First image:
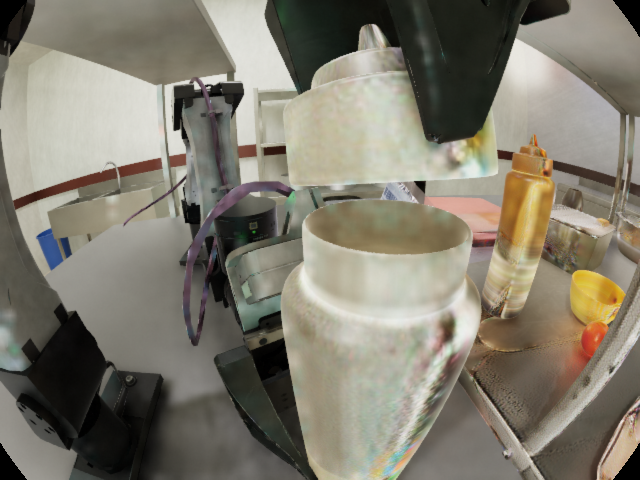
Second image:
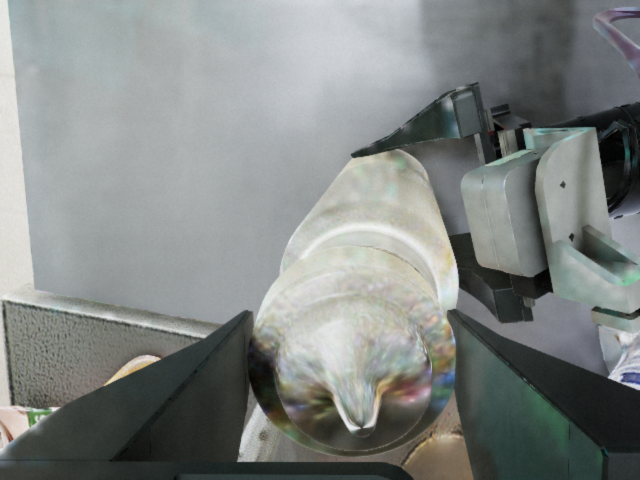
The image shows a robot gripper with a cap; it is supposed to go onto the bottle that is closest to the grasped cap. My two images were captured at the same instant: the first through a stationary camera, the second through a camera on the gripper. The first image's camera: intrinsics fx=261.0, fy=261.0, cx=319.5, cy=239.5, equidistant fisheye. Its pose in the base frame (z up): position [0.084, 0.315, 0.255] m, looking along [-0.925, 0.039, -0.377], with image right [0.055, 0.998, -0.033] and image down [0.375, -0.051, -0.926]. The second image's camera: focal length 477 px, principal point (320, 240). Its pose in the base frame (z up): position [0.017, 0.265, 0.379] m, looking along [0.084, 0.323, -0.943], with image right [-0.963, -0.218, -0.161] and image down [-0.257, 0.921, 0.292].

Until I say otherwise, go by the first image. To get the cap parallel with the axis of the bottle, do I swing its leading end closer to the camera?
No
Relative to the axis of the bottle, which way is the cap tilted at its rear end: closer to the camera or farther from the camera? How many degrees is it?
Farther, 5 deg
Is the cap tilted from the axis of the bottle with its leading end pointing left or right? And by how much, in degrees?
Right, 6 deg
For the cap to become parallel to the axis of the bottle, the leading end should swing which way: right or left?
Left
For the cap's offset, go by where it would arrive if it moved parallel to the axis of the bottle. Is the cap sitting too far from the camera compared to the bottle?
No
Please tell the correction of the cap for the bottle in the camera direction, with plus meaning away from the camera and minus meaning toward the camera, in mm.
+2.0 mm
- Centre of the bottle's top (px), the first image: (388, 219)
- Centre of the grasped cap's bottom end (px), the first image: (393, 174)
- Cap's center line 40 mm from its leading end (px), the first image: (376, 44)
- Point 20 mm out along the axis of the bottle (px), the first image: (390, 153)
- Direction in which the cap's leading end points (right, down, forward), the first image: [0.11, 0.96, 0.27]
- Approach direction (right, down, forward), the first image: [0.03, 0.93, 0.38]
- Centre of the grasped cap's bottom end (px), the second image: (349, 335)
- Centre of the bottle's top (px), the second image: (360, 316)
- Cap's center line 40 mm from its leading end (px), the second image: (354, 411)
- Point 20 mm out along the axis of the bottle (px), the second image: (355, 345)
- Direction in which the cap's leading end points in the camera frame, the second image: [0.03, -0.25, 0.97]
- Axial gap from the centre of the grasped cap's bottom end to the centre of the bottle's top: 14.2 mm
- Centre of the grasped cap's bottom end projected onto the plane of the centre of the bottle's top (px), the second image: (354, 315)
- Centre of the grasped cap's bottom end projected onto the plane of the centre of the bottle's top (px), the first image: (391, 221)
